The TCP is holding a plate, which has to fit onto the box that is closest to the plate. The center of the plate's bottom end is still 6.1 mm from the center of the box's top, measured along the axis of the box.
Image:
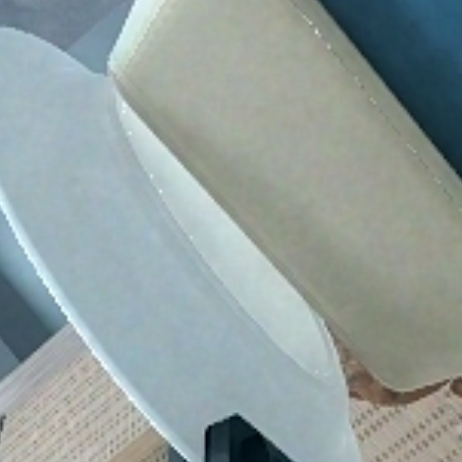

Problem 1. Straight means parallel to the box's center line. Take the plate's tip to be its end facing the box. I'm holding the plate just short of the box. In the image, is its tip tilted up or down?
Down
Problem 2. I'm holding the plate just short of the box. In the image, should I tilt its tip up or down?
Up
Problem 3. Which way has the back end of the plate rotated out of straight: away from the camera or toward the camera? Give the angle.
Away from the camera, 3°
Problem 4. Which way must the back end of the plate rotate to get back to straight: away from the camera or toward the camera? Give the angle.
Toward the camera, 3°
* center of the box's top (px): (249, 220)
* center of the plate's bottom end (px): (235, 229)
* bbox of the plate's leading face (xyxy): [112, 85, 344, 389]
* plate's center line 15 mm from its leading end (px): (202, 253)
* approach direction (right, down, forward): [0.75, -0.65, -0.16]
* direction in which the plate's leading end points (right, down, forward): [0.78, -0.59, -0.21]
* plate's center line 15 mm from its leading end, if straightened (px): (203, 255)
